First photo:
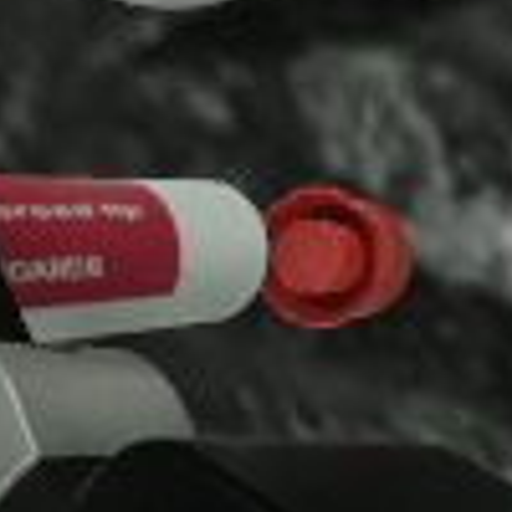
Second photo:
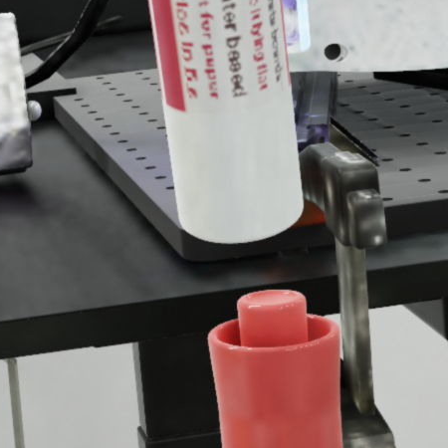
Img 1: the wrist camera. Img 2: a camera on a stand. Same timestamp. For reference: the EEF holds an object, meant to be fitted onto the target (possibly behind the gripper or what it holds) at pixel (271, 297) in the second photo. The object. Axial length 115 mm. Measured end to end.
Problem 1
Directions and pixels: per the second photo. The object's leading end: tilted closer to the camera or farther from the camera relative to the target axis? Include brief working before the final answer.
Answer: If it were straight, the object would be seen about 78° from end-on
It's seen about 63° from end-on
Its tail end leans 78 - 63 = 15° closer to the camera, so its leading end points farther from the camera
Final answer: farther
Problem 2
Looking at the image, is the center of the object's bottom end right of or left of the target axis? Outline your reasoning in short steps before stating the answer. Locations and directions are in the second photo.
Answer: Leading end at (241, 216), target at (271, 297)
Gap along the axis ≈ 13.7 mm
Pushed straight on, it lands at (249, 313)
Its miss has a component of 23.2 px left
Scale that way ≈ 7.22 px/mm
Offset = 23.2 / 7.22 = 3.2 mm
Final answer: left
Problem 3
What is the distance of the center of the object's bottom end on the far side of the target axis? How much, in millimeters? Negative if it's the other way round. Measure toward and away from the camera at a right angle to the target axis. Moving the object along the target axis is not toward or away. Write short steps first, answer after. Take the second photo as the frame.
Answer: The second photo: leading end at (241, 216), target at (271, 297)
The first photo: leading end at (212, 250), target at (307, 256)
Let g be the gap along the axis, d the offset away from the second photo's camera, and s the offset to the right in the second photo
s ≈ -3.2 mm
In the second photo it looks 11.2 mm out along the axis: 0.97 g + 0.26 d = 11.2
In the first photo it looks 11.8 mm out along the axis: 0.27 g - 0.91 d - 0.32 s = 11.8
Solving: g = 13.6 mm, d = -7.8 mm
Final answer: -7.8
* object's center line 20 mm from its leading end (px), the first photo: (113, 255)
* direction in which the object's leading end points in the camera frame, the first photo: [0.53, 0.12, 0.84]
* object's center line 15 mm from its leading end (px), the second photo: (229, 115)
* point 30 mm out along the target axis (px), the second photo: (255, 87)
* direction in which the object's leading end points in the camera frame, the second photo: [0.13, 0.91, 0.39]
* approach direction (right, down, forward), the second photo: [0.08, 0.99, 0.15]
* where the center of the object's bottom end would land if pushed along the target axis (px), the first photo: (246, 251)
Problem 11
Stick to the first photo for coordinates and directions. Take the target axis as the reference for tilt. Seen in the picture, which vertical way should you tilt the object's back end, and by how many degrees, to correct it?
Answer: Up, 3°
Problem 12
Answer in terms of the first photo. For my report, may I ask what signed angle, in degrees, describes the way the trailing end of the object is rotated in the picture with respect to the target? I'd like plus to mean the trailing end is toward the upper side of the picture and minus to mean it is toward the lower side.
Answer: -3°
